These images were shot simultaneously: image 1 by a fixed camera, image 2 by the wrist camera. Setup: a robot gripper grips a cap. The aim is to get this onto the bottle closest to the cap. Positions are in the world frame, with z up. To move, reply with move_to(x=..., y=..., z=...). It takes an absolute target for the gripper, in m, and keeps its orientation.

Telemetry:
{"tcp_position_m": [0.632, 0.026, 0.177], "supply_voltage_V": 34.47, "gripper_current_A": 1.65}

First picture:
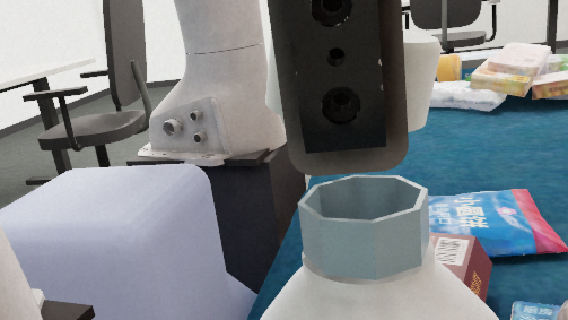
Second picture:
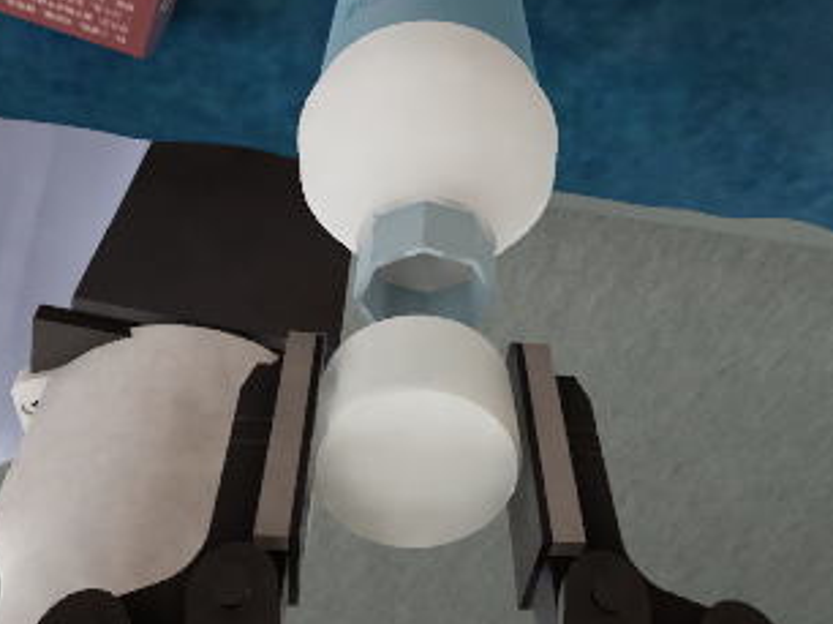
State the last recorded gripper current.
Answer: 1.65 A

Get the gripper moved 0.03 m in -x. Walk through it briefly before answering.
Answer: Now at [0.632, 0.026, 0.177]
Move by [-0.030, 0.000, 0.000]
x: 0.632 - 0.030 = 0.602
y: 0.026 + 0.000 = 0.026
z: 0.177 + 0.000 = 0.177
=> move_to(x=0.602, y=0.026, z=0.177)

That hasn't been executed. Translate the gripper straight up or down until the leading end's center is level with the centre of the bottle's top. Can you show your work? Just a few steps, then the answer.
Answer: Now at [0.632, 0.026, 0.177]
Move by [0.000, 0.000, -0.021]
x: 0.632 + 0.000 = 0.632
y: 0.026 + 0.000 = 0.026
z: 0.177 - 0.021 = 0.156
=> move_to(x=0.632, y=0.026, z=0.156)
